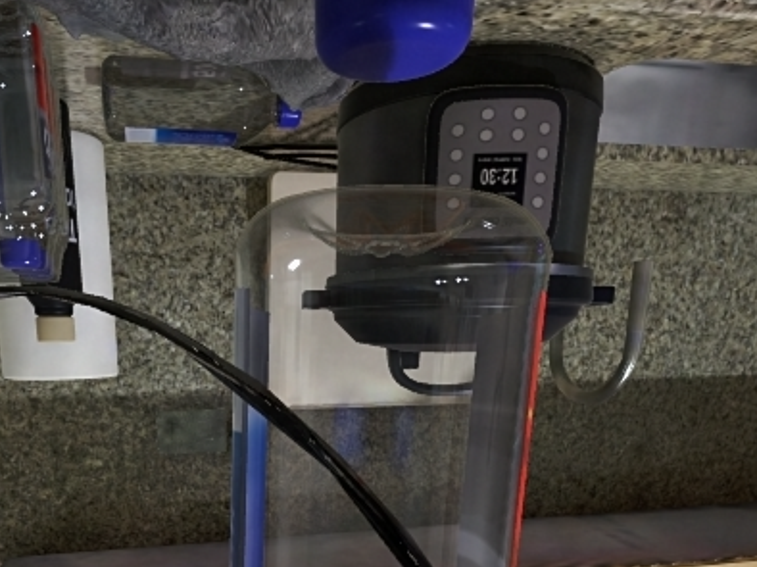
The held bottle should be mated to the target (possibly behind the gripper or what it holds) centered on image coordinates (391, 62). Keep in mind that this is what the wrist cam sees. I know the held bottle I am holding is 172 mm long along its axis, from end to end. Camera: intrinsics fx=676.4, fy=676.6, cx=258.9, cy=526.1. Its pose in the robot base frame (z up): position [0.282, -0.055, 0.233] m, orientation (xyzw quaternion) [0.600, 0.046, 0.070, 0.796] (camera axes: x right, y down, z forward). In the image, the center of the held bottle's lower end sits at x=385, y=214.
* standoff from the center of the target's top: 28.1 mm
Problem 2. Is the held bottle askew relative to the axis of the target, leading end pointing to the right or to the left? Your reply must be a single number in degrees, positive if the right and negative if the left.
1
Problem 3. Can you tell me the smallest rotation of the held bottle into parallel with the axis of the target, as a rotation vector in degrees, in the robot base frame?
[4, 3, 0]
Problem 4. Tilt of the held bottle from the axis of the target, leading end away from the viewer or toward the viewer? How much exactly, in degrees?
4° away
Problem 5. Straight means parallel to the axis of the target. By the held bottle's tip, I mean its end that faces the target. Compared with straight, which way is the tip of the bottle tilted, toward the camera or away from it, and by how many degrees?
Away from the camera, 4°
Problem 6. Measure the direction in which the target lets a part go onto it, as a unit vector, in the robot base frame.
[0.00, 0.00, -1.00]
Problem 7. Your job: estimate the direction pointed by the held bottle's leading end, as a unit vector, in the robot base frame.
[0.05, -0.06, -1.00]
